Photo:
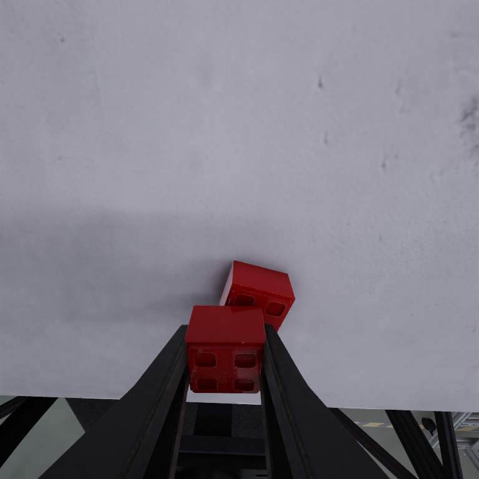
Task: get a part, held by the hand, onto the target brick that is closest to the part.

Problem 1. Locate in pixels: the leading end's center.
(227, 329)

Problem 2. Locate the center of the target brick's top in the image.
(254, 317)

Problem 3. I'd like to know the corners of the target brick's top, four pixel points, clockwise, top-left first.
(234, 288), (293, 302), (271, 341), (218, 330)

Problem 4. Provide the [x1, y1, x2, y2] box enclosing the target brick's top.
[218, 288, 293, 341]

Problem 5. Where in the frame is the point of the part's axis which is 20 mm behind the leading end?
(225, 370)

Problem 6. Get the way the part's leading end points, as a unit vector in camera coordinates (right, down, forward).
[0.00, -0.44, 0.90]

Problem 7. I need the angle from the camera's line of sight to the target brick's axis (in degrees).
47.4 degrees

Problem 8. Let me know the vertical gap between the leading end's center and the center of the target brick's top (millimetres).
3.1 mm

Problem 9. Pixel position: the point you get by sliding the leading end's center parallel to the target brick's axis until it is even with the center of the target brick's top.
(228, 324)

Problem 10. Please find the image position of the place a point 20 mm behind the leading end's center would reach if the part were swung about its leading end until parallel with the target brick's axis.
(224, 371)

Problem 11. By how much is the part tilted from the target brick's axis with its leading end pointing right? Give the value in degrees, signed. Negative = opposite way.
-0.9

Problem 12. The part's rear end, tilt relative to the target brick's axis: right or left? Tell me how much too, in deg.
right, 0.9 degrees

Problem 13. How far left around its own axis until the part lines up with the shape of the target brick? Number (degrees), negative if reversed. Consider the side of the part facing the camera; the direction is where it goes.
-15.3

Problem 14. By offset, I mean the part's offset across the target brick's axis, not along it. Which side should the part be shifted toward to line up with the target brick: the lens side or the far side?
the lens side

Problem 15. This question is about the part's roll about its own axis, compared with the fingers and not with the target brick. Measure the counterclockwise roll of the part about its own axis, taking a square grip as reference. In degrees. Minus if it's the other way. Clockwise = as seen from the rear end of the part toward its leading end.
1.0

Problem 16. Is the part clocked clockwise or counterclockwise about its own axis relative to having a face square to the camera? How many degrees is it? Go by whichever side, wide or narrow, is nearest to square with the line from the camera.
counterclockwise, 2.5 degrees

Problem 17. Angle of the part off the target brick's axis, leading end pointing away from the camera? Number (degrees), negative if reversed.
1.3
